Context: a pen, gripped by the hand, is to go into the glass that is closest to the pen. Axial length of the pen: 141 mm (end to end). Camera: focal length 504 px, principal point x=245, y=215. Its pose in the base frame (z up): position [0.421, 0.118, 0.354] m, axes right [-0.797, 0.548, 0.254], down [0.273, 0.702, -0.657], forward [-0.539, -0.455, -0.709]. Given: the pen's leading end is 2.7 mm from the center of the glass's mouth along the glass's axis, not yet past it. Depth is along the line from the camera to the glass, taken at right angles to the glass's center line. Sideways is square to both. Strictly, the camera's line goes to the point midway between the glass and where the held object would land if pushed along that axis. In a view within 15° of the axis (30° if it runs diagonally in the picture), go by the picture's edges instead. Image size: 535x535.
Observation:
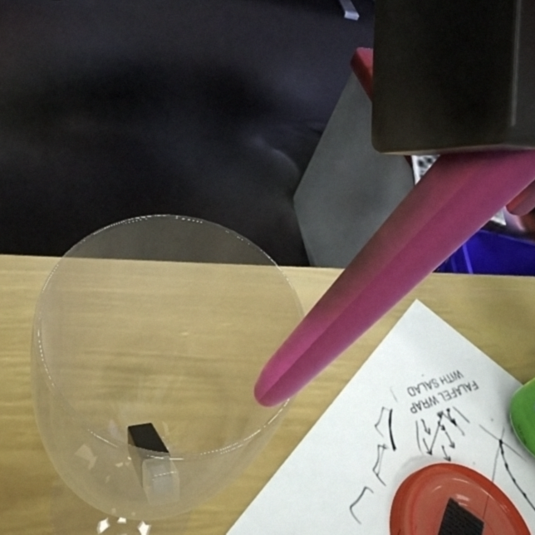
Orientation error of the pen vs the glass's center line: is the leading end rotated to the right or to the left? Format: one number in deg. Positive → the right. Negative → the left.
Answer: -3
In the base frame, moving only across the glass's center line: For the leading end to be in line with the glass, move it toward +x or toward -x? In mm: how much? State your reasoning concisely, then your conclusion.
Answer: Move to the right ≈ -29.5 mm, along [-0.56, 0.83, 0.00]
Move further from the camera ≈ 13.6 mm, along [-0.83, -0.56, 0.00]
x: -29.5 × -0.56 + 13.6 × -0.83 = 5.2 mm
So: 5.2 mm +x
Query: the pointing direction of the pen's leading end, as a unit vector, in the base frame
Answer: [-0.03, -0.08, -1.00]
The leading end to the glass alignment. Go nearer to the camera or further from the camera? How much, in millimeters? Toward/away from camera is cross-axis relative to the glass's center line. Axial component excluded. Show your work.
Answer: Leading end at x=261, y=400, glass at x=180, y=315
Gap along the axis ≈ 2.7 mm
Pushed straight in, it lands at x=258, y=404
Its miss has a component of 44.9 px nearer to the camera
Scale that way ≈ 3.3 px/mm
Offset = 44.9 / 3.3 = 13.6 mm
So: 13.6 mm further
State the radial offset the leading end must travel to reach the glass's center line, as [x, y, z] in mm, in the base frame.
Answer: [5.4, -32.1, 0.0]
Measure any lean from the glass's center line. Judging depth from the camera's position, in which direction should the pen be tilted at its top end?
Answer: Away from the camera's position
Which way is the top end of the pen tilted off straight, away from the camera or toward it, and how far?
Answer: Toward the camera, 4 degrees
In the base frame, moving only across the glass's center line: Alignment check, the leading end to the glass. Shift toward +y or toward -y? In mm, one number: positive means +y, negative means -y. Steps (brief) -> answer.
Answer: Move to the right ≈ -29.5 mm, along [-0.56, 0.83, 0.00]
Move further from the camera ≈ 13.6 mm, along [-0.83, -0.56, 0.00]
y: -29.5 × 0.83 + 13.6 × -0.56 = -32.1 mm
So: -32.1
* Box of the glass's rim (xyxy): [41, 218, 303, 452]
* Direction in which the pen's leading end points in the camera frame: [-0.27, 0.59, 0.76]
